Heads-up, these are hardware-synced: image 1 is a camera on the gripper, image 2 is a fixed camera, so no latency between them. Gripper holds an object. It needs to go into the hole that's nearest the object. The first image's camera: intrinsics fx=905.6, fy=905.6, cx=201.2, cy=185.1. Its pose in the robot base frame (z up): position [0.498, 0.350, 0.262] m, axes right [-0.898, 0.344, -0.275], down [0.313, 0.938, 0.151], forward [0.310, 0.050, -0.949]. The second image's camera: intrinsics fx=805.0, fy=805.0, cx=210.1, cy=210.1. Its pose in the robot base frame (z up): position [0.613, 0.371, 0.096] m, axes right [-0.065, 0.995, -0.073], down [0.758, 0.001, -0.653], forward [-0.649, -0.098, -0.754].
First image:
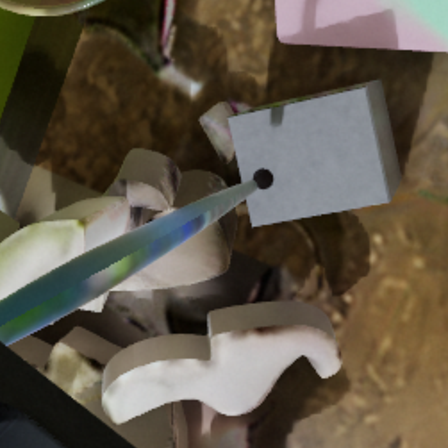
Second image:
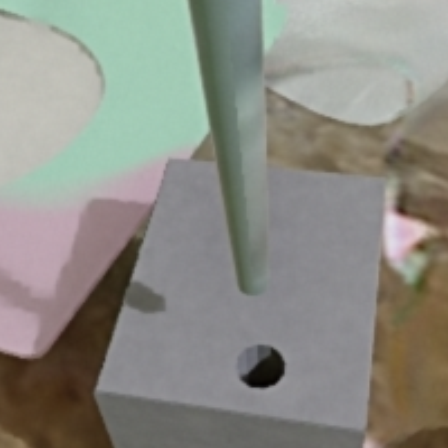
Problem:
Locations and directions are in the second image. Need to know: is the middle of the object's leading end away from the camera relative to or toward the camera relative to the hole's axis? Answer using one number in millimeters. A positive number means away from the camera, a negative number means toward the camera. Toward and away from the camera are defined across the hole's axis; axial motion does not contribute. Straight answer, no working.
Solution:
0.5
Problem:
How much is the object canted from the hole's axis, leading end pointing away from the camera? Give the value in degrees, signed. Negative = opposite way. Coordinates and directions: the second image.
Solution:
-1
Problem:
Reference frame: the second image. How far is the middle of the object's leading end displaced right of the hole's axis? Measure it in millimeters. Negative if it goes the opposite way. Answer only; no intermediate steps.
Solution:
-0.3
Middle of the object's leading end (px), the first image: (251, 186)
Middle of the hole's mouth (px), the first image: (263, 178)
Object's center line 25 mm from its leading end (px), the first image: (228, 199)
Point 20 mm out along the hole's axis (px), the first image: (247, 189)
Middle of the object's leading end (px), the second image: (253, 282)
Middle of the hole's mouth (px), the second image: (260, 366)
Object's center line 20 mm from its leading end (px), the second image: (241, 150)
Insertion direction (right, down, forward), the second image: [0.07, 0.65, 0.75]
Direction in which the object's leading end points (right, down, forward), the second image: [0.09, 0.66, 0.75]
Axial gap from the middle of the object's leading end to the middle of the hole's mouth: 16.9 mm
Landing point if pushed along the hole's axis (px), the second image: (257, 362)
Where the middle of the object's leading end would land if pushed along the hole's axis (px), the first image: (264, 177)
